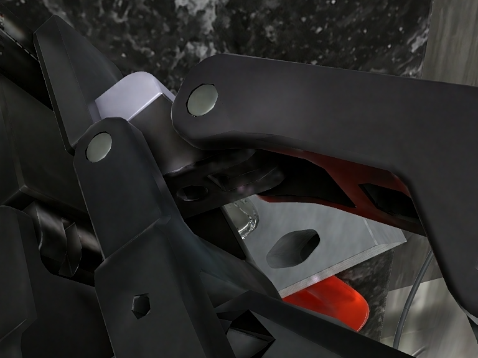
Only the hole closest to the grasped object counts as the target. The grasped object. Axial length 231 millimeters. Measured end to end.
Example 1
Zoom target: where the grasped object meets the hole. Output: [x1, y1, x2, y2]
[230, 130, 380, 280]
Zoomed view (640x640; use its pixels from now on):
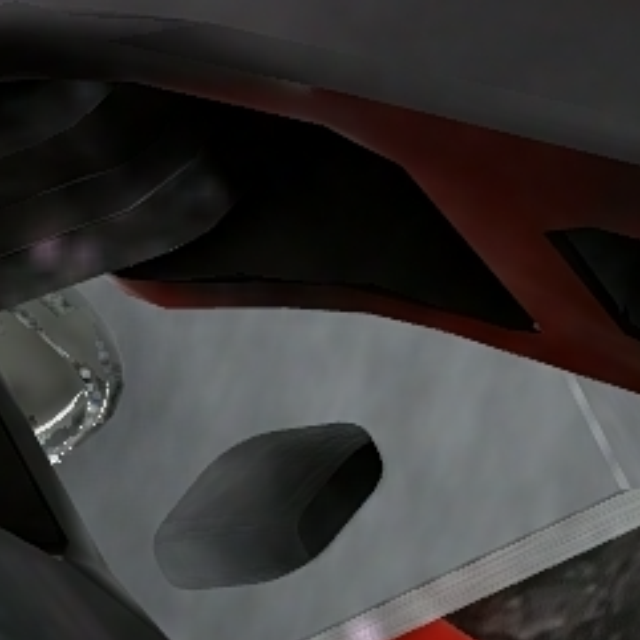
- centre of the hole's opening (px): (264, 507)
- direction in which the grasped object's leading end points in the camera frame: [0.51, 0.47, 0.72]
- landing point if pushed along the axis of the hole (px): (156, 439)
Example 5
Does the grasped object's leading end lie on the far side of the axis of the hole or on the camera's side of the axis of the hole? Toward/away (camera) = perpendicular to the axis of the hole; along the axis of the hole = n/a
far side
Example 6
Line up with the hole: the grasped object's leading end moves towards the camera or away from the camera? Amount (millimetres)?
10 mm towards
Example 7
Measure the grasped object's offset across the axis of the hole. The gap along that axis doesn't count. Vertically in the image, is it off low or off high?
High
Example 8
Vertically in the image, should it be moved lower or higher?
Lower
